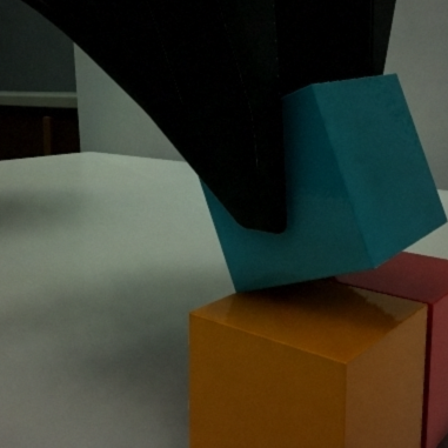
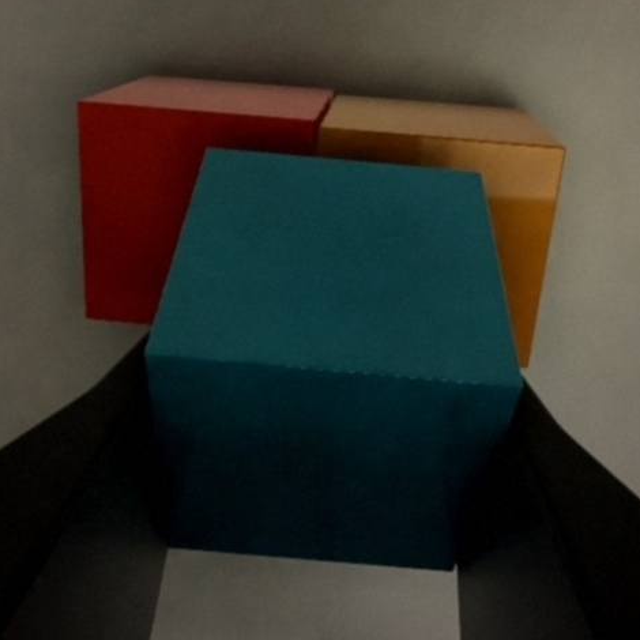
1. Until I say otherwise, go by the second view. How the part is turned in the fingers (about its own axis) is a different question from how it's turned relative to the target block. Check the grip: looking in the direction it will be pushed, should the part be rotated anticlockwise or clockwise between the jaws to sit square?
It should be rotated anticlockwise between the jaws.
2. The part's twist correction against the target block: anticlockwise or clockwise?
The twist correction is anticlockwise.
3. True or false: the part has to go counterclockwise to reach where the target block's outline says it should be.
True.
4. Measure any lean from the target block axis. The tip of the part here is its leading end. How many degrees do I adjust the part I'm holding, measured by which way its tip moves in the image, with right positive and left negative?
3°
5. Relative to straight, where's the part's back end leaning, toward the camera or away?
It's leaning away from the camera.
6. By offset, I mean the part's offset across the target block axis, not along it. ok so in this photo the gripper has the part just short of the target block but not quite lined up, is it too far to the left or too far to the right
too far to the left
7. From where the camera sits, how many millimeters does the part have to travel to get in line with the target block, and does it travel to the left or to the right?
15.5 mm, to the right
